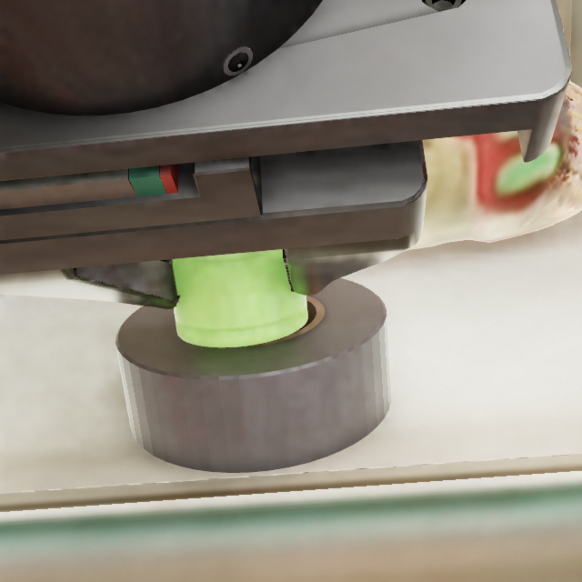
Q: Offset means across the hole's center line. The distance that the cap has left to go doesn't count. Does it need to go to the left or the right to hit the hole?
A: right
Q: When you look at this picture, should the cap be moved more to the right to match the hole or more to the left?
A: right
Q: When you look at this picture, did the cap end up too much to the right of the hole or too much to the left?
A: left
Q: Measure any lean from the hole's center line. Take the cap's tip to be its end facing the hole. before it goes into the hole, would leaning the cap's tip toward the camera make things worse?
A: yes
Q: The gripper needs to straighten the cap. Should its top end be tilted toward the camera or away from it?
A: toward
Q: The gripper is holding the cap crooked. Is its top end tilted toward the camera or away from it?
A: away
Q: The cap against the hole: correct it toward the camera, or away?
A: away
